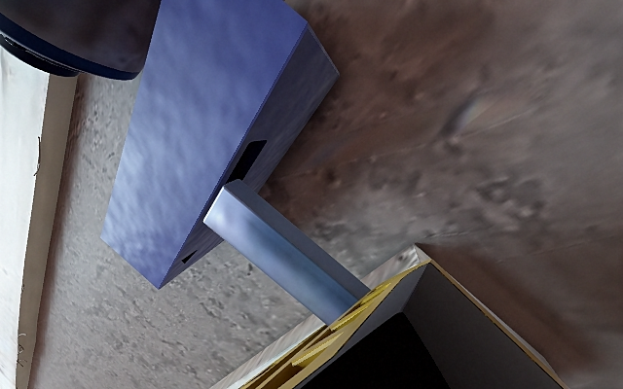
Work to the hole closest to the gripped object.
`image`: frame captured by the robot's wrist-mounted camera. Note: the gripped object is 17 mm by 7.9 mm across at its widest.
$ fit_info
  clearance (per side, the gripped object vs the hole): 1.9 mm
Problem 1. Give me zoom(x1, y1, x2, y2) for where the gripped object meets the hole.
zoom(80, 10, 380, 310)
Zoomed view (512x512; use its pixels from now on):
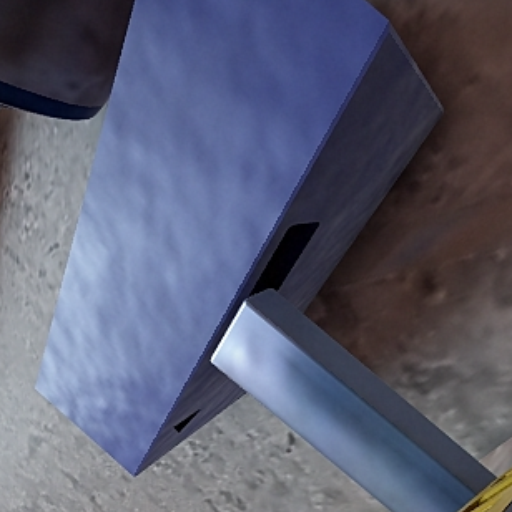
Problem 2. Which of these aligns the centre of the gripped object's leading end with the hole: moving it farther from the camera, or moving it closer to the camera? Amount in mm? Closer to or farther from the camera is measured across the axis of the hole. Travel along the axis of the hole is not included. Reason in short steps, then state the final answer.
Leading end at (239,323), hole at (282,263)
Gap along the axis ≈ 4.3 mm
Pushed straight in, it lands at (221,307)
Its miss has a component of 10.5 px closer to the camera
Scale that way ≈ 1.92 px/mm
Offset = 10.5 / 1.92 = 5.5 mm
Answer: farther, 5.5 mm
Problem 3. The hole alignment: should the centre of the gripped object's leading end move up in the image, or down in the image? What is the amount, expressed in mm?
up, 14.2 mm
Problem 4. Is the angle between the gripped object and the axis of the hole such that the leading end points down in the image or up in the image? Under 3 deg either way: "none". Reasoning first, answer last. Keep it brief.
Leading end at (239,323)
50 mm back along its center line: (444,495)
If it were straight, that would be at (443,503)
The difference has a component of 6.0 px up in the image
At about 5.65 px/mm, that's 6.0 / 5.65 = 1.1 mm
Its back end leans asin(1.1 / 50) = 1° that way, so its leading end points down in the image
Answer: none
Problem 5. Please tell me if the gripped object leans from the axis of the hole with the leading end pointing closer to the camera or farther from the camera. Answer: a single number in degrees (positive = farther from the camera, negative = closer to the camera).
-2
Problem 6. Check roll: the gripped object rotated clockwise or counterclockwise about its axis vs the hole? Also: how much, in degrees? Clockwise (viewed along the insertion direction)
counterclockwise, 1 deg
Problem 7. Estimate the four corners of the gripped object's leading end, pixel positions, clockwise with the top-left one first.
(243,297), (272,284), (236,343), (206,361)
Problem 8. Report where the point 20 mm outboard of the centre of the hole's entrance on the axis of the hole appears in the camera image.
(354,326)
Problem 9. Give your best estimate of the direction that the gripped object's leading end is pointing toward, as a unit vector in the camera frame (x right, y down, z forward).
[-0.76, -0.65, -0.02]
